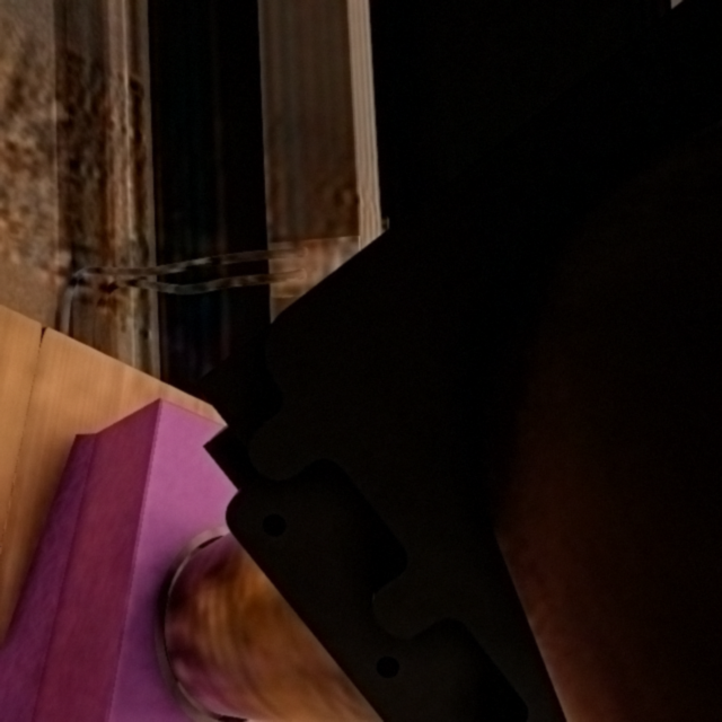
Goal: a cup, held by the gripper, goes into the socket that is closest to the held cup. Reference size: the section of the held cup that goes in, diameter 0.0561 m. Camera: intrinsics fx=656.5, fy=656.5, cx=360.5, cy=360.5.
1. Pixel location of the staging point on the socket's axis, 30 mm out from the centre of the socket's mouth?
(302, 609)
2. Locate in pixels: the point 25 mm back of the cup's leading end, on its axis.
(284, 612)
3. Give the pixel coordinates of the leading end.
(232, 624)
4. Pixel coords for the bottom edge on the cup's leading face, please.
(243, 710)
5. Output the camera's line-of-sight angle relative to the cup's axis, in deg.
37°
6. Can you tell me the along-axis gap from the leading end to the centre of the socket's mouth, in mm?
6.3 mm
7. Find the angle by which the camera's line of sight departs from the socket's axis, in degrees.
41°
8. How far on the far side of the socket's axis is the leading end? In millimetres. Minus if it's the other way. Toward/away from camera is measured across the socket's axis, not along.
-7.7
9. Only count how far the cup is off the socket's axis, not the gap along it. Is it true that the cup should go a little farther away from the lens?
Yes
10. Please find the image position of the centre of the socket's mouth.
(238, 623)
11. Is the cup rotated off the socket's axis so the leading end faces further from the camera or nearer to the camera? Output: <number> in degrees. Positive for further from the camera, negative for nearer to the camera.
+3
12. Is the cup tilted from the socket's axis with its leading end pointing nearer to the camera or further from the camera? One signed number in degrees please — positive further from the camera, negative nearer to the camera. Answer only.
+3
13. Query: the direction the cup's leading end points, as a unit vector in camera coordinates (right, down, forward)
[-0.72, 0.37, 0.58]
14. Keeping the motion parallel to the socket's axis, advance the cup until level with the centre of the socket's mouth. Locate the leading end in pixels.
(219, 626)
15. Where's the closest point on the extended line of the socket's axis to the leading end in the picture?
(250, 620)
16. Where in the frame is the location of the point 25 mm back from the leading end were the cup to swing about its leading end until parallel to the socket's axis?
(287, 611)
